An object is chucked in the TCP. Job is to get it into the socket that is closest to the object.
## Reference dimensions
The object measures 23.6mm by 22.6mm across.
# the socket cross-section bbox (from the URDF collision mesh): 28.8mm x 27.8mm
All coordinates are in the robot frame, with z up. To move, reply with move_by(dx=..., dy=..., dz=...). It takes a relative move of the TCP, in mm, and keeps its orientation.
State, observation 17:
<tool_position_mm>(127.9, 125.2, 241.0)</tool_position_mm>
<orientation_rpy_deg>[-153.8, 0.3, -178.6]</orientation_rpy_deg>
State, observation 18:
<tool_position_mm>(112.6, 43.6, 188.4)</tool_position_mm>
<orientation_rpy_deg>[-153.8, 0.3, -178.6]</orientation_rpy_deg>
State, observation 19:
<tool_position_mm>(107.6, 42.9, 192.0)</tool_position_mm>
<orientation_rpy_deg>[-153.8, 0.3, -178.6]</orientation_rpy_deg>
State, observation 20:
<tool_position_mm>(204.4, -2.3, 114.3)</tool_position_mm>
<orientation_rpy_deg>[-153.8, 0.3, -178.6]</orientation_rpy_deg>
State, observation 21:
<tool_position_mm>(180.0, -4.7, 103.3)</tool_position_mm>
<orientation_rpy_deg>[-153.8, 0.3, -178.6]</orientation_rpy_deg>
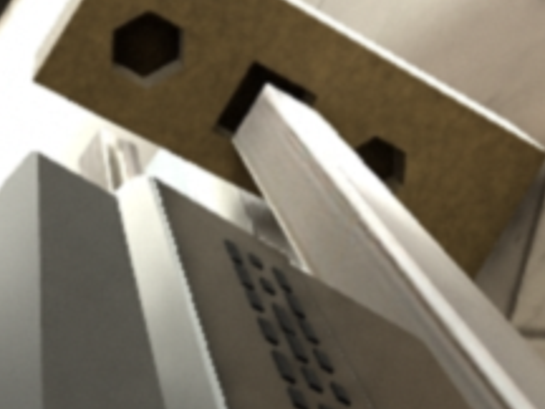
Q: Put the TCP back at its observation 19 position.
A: move_by(dx=-72.4, dy=47.6, dz=88.7)
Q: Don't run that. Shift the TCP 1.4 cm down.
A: move_by(dx=0.0, dy=0.0, dz=-14.0)
